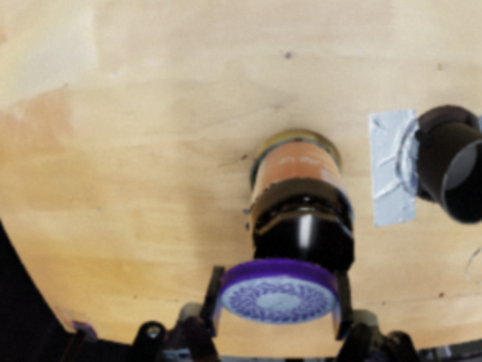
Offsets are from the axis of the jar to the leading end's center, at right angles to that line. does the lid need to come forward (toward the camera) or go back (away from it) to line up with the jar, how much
forward, 9.1 mm

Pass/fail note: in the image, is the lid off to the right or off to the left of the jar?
Off to the left

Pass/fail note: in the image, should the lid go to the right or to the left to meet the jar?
To the right

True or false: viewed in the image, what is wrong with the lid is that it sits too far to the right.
False

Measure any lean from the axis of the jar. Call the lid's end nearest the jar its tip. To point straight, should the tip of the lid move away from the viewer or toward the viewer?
away

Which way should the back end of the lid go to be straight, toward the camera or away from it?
Toward the camera, by 16°.
